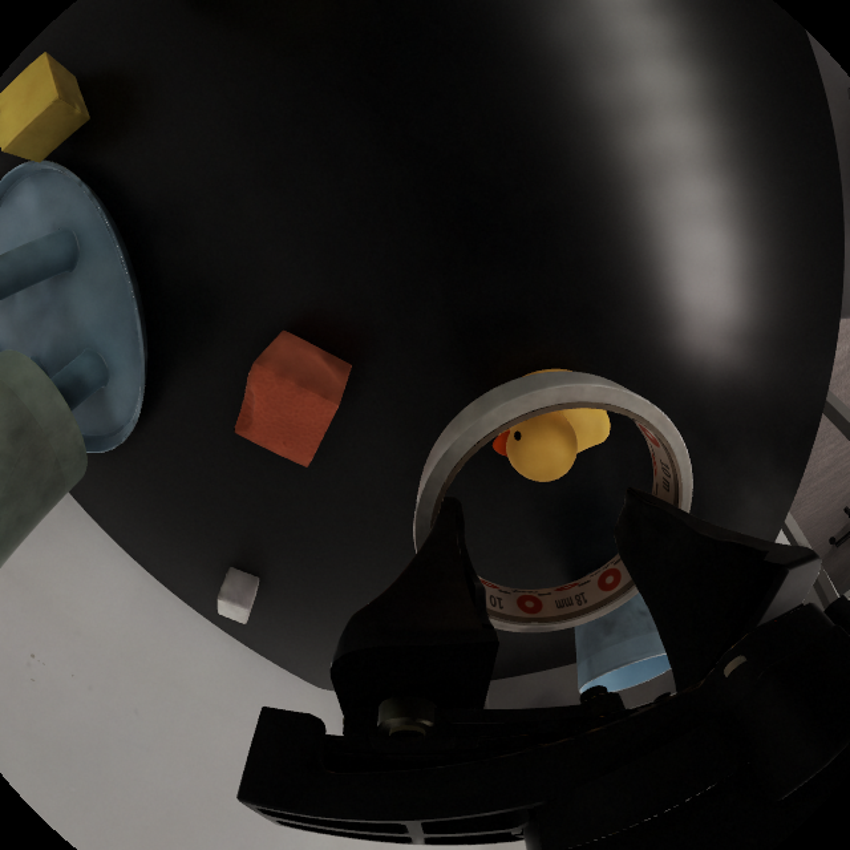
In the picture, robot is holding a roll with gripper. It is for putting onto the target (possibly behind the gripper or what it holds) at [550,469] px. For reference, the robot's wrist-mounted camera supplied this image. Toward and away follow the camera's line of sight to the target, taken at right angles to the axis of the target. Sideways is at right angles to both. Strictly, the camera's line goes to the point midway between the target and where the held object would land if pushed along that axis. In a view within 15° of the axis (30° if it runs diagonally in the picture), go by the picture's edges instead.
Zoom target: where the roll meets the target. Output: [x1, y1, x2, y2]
[340, 260, 770, 690]
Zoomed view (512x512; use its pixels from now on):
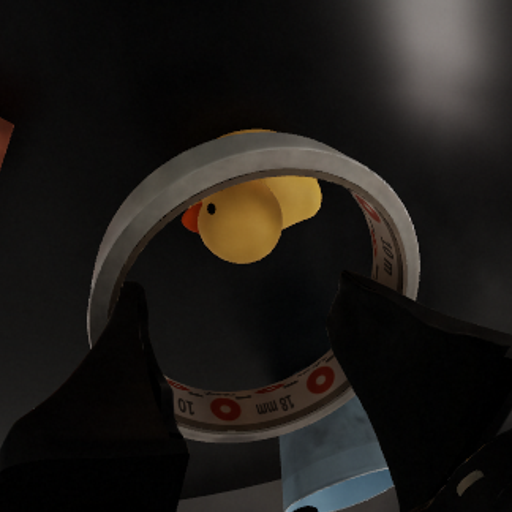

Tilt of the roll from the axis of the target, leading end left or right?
Left

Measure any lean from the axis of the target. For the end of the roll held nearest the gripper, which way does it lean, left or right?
right

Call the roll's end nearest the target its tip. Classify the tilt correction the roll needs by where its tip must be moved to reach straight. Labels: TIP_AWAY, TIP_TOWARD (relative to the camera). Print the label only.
TIP_TOWARD

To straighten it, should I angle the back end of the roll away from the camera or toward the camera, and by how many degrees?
Away from the camera, 15.6 degrees

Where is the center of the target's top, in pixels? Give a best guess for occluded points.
(250, 248)

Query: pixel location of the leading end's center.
(251, 290)

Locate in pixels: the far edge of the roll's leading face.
(286, 392)

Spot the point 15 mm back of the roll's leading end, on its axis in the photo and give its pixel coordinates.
(265, 319)

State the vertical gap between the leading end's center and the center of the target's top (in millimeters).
16.9 mm

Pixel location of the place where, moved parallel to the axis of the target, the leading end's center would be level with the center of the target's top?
(239, 250)

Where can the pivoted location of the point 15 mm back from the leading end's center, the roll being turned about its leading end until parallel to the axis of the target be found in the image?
(264, 331)
